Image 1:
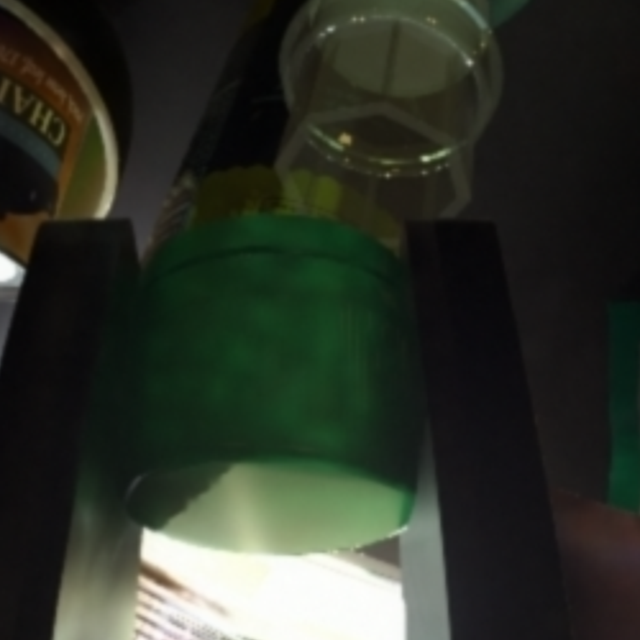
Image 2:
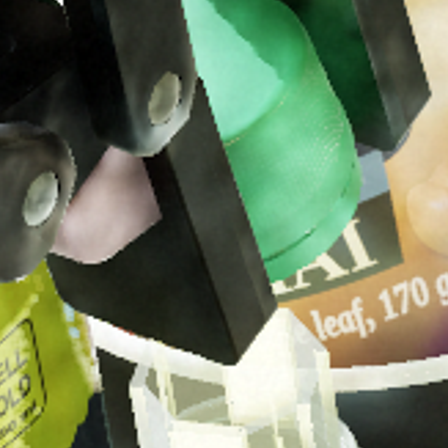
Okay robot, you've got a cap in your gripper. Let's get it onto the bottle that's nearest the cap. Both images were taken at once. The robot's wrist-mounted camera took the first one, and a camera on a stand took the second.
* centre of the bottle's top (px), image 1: [372, 181]
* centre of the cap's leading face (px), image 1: [275, 301]
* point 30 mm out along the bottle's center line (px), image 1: [325, 434]
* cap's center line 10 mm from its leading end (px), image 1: [272, 402]
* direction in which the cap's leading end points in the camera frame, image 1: [0.04, -0.83, 0.56]
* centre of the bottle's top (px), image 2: [228, 368]
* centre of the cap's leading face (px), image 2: [245, 203]
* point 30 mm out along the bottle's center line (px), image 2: [192, 147]
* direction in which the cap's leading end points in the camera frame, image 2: [0.27, 0.66, 0.71]
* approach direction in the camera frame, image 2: [0.09, 0.74, 0.67]
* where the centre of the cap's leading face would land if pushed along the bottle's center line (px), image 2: [264, 329]
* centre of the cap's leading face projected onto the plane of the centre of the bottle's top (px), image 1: [308, 174]
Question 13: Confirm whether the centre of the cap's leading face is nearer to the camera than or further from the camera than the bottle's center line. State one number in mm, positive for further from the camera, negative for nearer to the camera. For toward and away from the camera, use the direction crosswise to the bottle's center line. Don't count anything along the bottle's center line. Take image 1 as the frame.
1
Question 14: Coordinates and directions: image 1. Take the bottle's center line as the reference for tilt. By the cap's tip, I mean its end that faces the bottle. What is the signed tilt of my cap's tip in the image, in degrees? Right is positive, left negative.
-10.5°
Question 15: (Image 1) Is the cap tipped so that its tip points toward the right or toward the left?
Its tip points toward the left.
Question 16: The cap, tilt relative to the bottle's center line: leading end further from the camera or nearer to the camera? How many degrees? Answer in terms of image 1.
4.9 degrees nearer
